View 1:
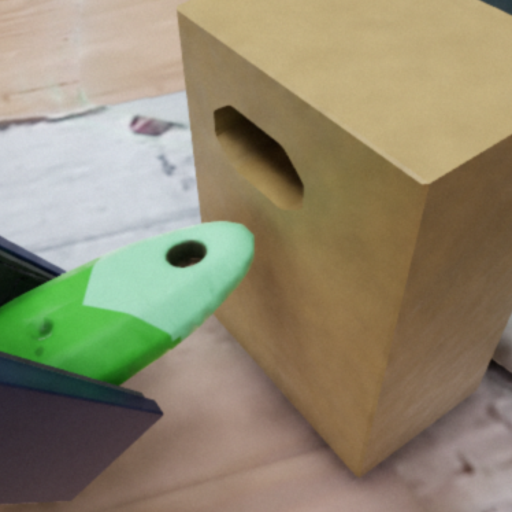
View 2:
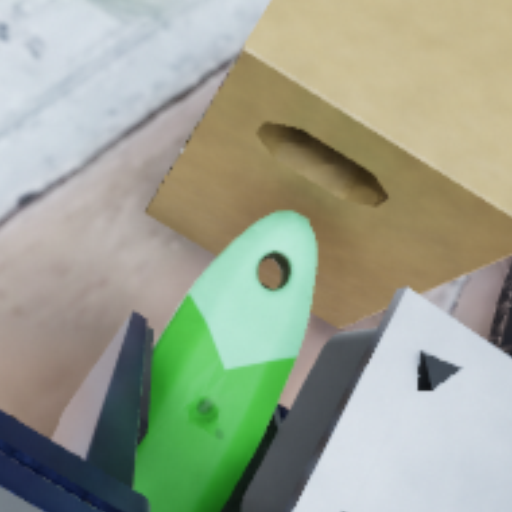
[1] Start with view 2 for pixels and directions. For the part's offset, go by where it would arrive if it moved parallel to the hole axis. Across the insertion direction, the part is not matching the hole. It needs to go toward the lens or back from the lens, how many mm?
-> Toward the lens, 17 mm.
